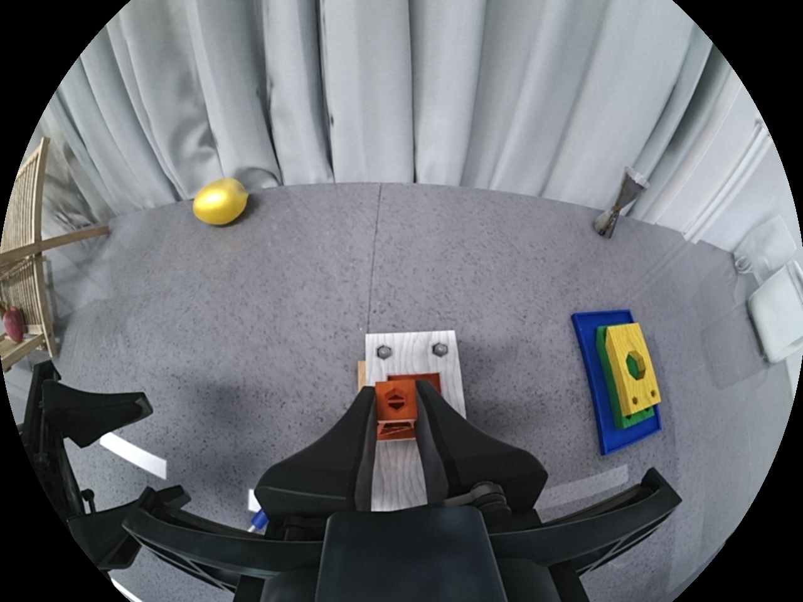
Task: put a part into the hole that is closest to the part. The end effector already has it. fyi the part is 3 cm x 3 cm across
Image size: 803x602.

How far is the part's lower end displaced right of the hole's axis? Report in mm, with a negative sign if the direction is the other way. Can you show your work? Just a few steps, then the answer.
Leading end at (395, 413), hole at (415, 399)
Gap along the axis ≈ 2.0 mm
Pushed straight in, it lands at (395, 414)
Its miss has a component of 20.0 px left
Scale that way ≈ 1.78 px/mm
Offset = 20.0 / 1.78 = 11.2 mm
Answer: -11.2
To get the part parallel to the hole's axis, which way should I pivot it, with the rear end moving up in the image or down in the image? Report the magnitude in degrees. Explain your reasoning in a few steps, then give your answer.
Leading end at (395, 413)
30 mm back along its center line: (396, 404)
If it were straight, that would be at (396, 406)
The difference has a component of 2.0 px up in the image
At about 2.15 px/mm, that's 2.0 / 2.15 = 0.9 mm
Its rear end leans asin(0.9 / 30) = 2° that way, so its leading end points down in the image
Answer: down, 2°
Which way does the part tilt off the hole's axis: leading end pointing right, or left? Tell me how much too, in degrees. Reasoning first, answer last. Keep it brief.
Leading end at (395, 413)
30 mm back along its center line: (396, 404)
If it were straight, that would be at (396, 406)
The difference has a component of 0.4 px left
At about 2.22 px/mm, that's 0.4 / 2.22 = 0.2 mm
Its rear end leans asin(0.2 / 30) = 0° that way
Answer: 0°
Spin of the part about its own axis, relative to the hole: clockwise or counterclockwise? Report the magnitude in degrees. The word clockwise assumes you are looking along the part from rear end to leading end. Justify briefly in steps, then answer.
Across its leading end, its midline runs from (368, 415) to (422, 412)
Matched to the hole, that would run from (368, 414) to (422, 412)
So it's rolled about 1° counterclockwise
Answer: counterclockwise, 1°
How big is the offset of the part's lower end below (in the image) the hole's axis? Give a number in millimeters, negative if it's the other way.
8.7
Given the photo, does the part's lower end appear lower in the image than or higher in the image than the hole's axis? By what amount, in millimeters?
lower, 8.7 mm
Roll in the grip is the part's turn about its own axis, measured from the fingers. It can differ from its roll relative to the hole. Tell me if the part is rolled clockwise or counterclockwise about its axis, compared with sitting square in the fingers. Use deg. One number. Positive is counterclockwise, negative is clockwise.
1
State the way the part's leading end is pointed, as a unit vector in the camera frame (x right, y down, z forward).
[-0.02, 0.52, 0.85]
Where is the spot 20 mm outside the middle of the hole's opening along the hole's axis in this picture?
(418, 392)
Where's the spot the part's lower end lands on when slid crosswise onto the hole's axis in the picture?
(416, 398)
